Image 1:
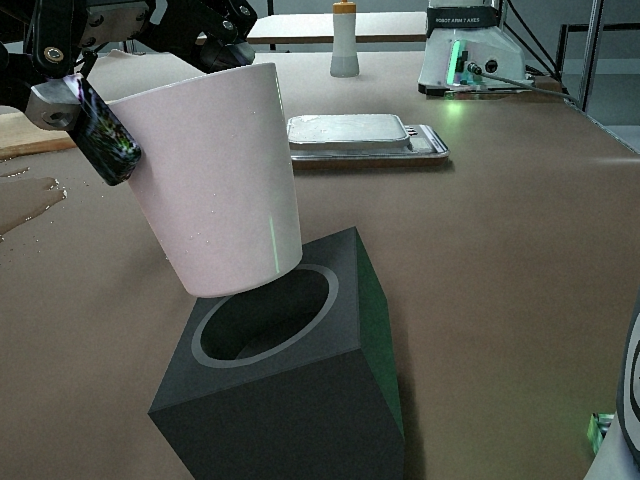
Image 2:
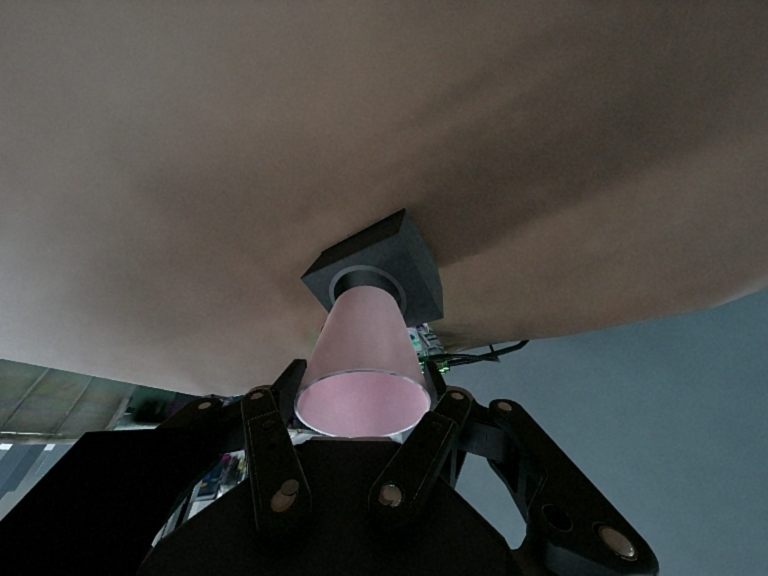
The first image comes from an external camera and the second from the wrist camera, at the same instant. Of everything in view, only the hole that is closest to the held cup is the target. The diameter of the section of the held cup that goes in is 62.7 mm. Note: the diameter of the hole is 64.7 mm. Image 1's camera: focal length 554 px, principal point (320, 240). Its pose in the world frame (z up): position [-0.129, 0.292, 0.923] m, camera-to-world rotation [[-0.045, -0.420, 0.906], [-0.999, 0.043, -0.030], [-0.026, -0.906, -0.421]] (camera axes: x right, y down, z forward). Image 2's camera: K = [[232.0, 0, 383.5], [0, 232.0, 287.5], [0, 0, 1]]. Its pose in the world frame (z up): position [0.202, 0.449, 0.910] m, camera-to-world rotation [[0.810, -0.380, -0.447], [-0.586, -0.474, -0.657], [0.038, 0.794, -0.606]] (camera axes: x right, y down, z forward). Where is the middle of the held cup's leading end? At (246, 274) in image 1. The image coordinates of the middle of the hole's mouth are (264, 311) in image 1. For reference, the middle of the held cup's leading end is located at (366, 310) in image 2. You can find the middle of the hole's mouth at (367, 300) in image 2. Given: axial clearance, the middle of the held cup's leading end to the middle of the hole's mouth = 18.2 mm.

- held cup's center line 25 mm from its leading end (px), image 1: (229, 222)
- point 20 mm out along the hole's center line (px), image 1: (245, 275)
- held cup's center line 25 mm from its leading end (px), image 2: (365, 331)
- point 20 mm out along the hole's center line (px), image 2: (361, 314)
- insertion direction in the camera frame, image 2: [0.18, -0.57, 0.80]
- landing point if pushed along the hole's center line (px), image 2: (370, 297)
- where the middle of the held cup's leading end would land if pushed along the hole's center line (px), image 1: (263, 305)

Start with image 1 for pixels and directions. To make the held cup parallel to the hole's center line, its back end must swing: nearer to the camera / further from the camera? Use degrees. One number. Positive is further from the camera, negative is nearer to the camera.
-7

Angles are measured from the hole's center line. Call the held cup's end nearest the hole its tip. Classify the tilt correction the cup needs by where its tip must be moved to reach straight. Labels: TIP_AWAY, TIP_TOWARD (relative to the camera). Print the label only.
TIP_AWAY

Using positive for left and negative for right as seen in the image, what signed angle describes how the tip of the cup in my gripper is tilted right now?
10°

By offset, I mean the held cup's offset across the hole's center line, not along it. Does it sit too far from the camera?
Yes.

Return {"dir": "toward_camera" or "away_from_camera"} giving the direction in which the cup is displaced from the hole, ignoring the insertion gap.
{"dir": "away_from_camera"}
